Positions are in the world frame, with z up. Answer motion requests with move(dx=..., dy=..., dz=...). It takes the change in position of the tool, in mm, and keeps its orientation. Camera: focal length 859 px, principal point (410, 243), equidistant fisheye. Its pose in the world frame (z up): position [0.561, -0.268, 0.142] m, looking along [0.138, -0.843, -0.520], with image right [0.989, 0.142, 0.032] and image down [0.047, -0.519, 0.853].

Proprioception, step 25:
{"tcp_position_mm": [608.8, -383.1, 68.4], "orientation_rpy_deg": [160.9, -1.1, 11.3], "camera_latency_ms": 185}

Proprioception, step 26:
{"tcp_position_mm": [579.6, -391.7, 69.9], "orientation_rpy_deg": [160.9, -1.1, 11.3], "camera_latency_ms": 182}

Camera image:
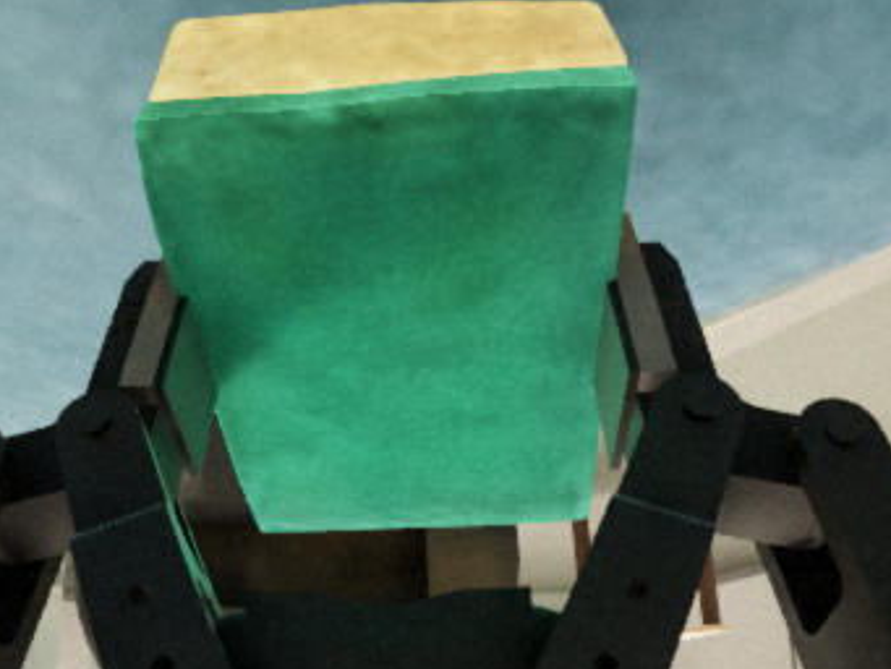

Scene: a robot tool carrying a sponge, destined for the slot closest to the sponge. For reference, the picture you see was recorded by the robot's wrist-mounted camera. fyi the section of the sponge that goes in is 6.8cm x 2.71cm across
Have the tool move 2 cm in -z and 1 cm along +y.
move(dx=0.0, dy=10.0, dz=-20.0)
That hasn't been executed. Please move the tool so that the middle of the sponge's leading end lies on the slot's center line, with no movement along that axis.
move(dx=-33.7, dy=-6.2, dz=8.7)
